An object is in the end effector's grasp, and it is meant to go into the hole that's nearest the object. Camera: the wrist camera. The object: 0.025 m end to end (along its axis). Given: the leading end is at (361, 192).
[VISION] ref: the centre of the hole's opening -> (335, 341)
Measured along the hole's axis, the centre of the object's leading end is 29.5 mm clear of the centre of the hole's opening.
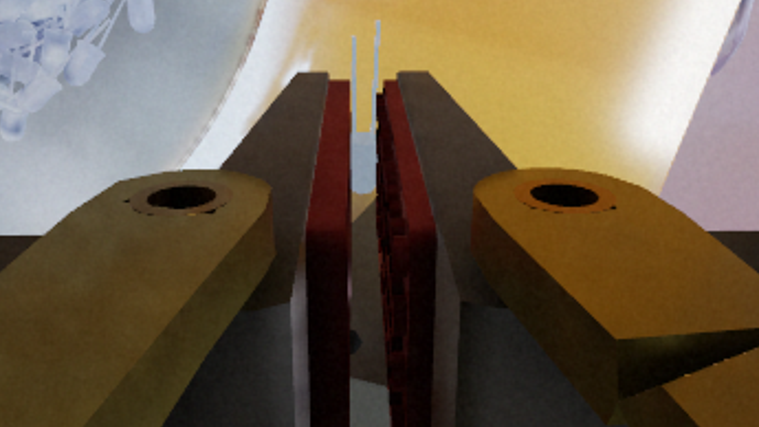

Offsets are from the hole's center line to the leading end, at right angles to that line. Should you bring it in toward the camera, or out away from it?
Out away from it
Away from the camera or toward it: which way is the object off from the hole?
toward
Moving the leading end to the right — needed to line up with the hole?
no
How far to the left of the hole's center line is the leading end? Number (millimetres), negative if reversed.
-3.9
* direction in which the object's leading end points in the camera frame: [-0.03, 0.92, 0.40]
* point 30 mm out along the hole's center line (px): (335, 176)
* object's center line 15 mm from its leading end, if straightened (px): (363, 94)
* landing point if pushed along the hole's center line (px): (358, 358)
